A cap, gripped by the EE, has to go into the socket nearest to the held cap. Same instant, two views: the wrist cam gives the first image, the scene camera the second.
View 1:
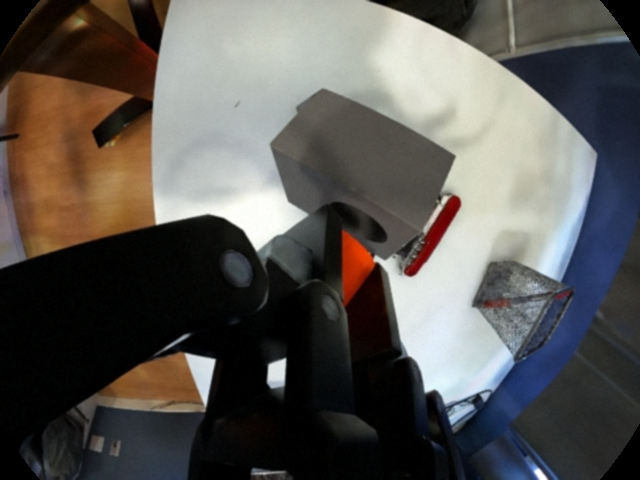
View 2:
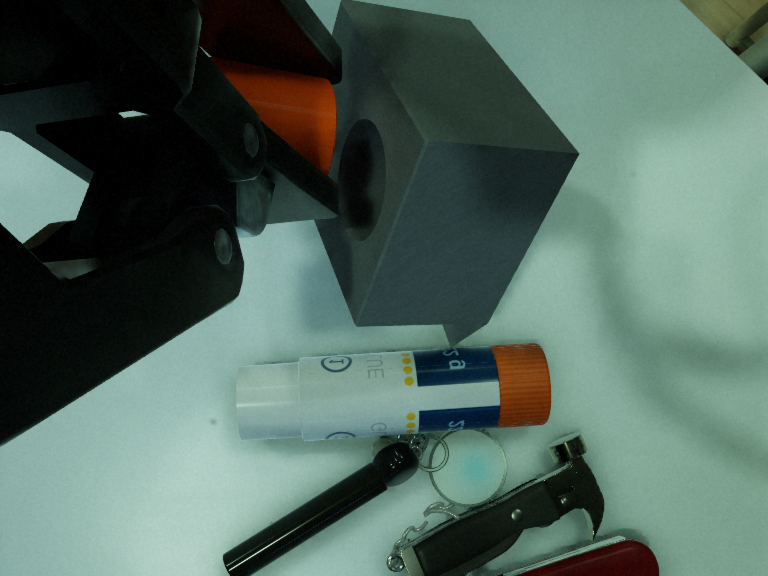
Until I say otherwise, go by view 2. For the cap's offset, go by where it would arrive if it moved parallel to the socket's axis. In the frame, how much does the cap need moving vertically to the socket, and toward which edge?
7.6 mm, toward the bottom edge

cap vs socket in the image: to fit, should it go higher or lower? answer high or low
low

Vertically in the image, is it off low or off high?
High

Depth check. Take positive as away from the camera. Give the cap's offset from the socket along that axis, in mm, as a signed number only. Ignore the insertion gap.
-5.9

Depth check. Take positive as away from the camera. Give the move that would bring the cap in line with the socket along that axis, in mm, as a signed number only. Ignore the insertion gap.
+5.9

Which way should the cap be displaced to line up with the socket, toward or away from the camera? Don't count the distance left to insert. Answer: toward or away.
away

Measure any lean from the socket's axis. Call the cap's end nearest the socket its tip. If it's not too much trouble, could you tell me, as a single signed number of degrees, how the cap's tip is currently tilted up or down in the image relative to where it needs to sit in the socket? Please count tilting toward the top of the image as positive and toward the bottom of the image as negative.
-4°

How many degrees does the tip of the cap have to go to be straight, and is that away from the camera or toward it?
3°, away from the camera

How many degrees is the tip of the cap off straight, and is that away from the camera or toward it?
3°, toward the camera
